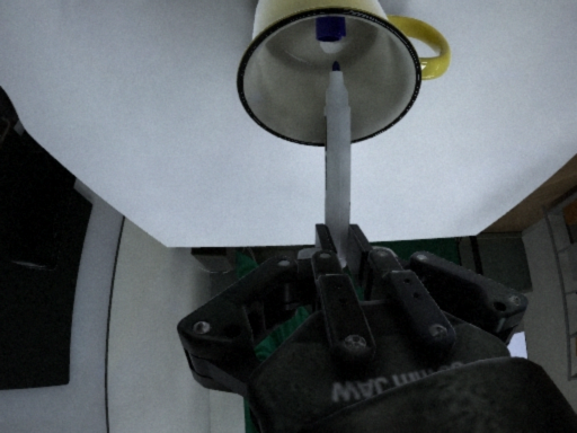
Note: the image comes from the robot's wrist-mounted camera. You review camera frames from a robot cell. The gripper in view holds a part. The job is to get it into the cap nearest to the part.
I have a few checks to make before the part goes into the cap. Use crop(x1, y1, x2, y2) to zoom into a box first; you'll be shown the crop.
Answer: crop(270, 0, 390, 120)
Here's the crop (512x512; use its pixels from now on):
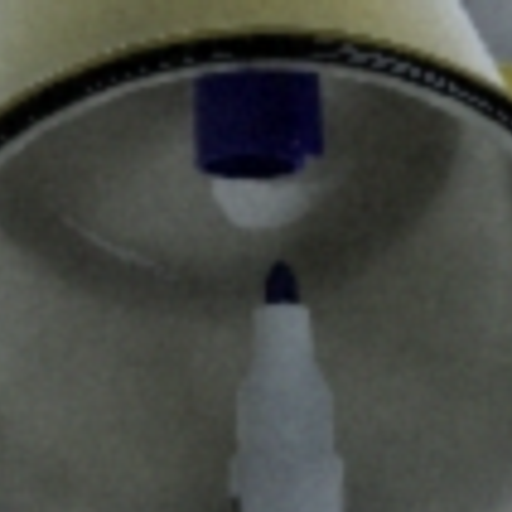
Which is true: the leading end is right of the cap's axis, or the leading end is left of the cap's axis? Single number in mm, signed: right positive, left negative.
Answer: 4
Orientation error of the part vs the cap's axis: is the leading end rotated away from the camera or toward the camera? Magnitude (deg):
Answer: away, 8.8°
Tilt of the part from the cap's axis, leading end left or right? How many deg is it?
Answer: left, 0.7°
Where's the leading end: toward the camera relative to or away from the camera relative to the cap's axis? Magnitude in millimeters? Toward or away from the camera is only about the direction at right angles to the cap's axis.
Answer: Hard to tell from this view: probably between 11 mm toward and 0 mm. A closer look or another angle would help.
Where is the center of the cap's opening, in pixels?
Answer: x=249, y=166
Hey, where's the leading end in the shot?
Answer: x=280, y=261
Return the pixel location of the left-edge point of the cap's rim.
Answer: x=202, y=167
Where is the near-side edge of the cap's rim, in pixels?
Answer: x=248, y=154
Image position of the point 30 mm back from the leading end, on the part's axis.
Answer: x=286, y=470
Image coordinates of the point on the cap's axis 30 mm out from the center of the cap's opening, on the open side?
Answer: x=254, y=366
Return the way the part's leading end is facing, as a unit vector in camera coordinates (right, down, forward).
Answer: [-0.01, -0.98, -0.19]
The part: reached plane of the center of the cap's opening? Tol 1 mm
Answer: no
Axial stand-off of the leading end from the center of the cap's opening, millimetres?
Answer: 16 mm
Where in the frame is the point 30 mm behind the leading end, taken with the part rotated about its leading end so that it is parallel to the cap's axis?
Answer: x=283, y=473
